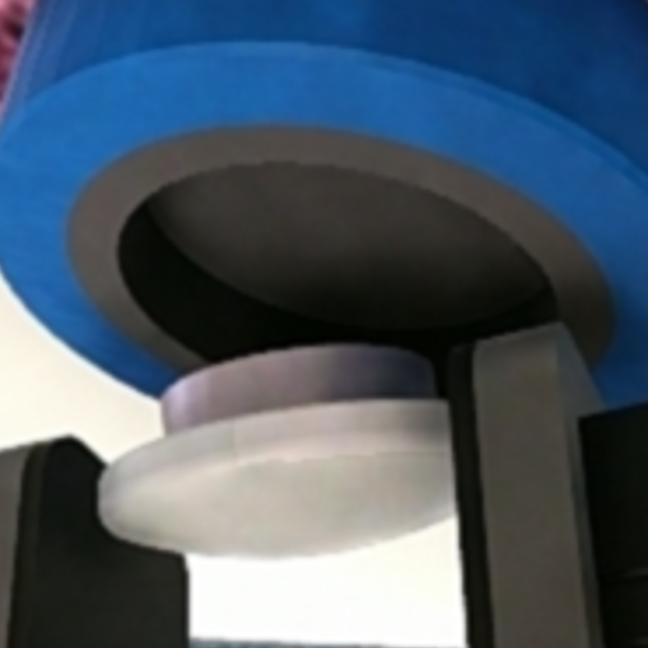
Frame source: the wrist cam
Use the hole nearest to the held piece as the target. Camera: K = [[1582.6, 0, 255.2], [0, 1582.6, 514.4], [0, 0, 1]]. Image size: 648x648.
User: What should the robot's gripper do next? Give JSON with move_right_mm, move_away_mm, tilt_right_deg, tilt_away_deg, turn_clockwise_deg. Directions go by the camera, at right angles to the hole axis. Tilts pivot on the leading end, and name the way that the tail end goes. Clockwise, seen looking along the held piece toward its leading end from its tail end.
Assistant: {"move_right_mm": 1.3, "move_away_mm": -5.3, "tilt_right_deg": -19, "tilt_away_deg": -11, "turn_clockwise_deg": 0}
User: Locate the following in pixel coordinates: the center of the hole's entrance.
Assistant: x=334, y=299
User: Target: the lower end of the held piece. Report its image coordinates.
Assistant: x=296, y=389
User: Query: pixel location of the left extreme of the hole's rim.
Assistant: x=116, y=254
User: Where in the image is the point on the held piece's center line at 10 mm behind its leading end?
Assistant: x=314, y=528
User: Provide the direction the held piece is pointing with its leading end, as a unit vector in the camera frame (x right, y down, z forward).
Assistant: [-0.12, -0.97, 0.20]
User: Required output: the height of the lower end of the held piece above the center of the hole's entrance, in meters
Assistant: 0.005 m
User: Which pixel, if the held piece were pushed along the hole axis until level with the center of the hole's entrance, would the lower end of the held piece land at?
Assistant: x=308, y=332
